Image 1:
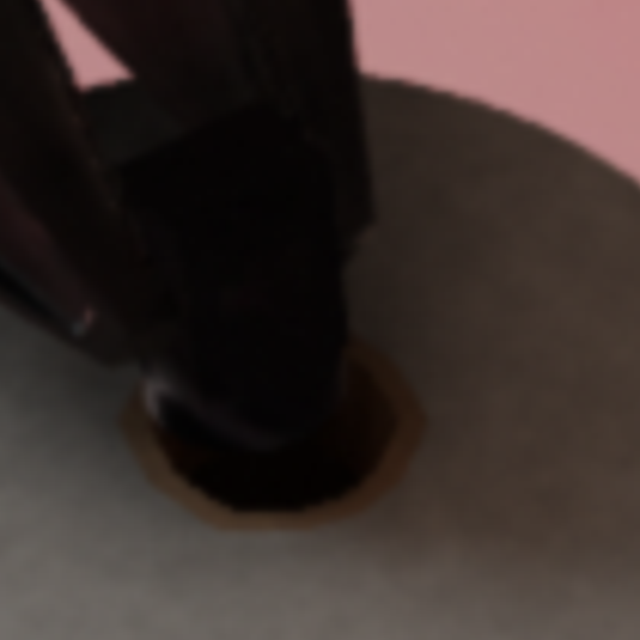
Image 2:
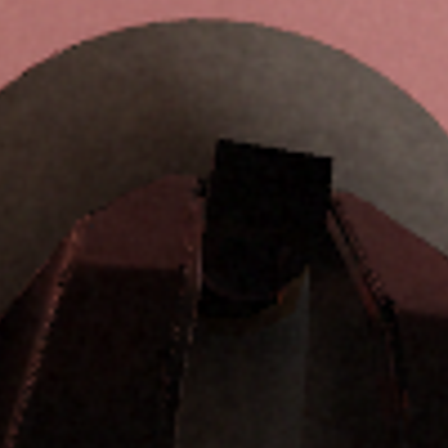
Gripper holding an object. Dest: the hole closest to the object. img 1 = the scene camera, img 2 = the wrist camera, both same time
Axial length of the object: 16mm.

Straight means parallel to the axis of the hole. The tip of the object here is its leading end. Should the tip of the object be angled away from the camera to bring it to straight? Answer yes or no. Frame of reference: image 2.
no
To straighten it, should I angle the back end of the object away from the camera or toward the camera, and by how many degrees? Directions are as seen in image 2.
Away from the camera, 8 degrees
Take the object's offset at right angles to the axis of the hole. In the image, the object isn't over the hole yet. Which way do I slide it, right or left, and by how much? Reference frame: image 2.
Left, 1.7 mm
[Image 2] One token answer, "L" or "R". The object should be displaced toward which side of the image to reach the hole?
L
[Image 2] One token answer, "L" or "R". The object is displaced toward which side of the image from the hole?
R
